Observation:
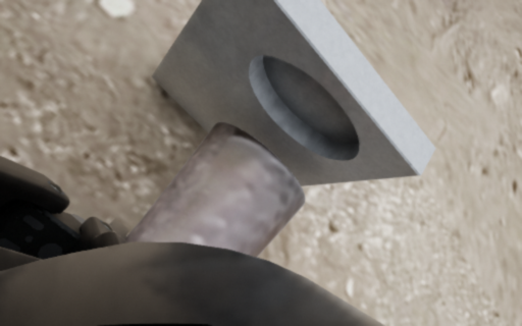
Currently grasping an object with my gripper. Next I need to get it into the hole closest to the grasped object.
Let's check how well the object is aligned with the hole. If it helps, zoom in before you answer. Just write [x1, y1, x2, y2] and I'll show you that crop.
[120, 10, 410, 300]
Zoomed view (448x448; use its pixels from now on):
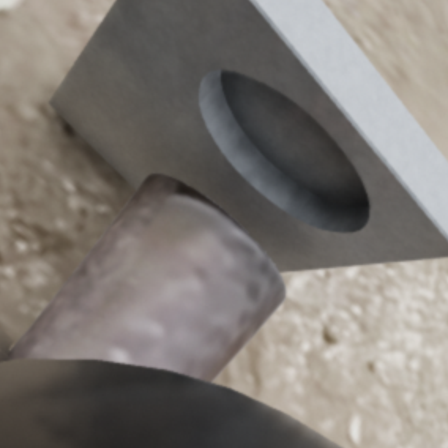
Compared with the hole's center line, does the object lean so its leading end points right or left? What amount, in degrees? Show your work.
Leading end at [215, 238]
30 mm back along its center line: [155, 313]
If it were straight, that would be at [156, 314]
The difference has a component of 1.2 px left
At about 3.48 px/mm, that's 1.2 / 3.48 = 0.3 mm
Its back end leans asin(0.3 / 30) = 1° that way, so its leading end points right
Final answer: 1 degree right
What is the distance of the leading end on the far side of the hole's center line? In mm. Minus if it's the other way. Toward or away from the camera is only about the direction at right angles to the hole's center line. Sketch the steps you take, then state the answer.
Leading end at [215, 238], hole at [280, 158]
Gap along the axis ≈ 15.4 mm
Pushed straight in, it lands at [243, 203]
Its miss has a component of 58.3 px farther from the camera
Scale that way ≈ 1.73 px/mm
Offset = 58.3 / 1.73 = 33.7 mm
Final answer: +33.7
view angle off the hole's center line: 57 degrees
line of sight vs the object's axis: 68 degrees
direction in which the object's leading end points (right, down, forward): [0.58, -0.72, 0.38]
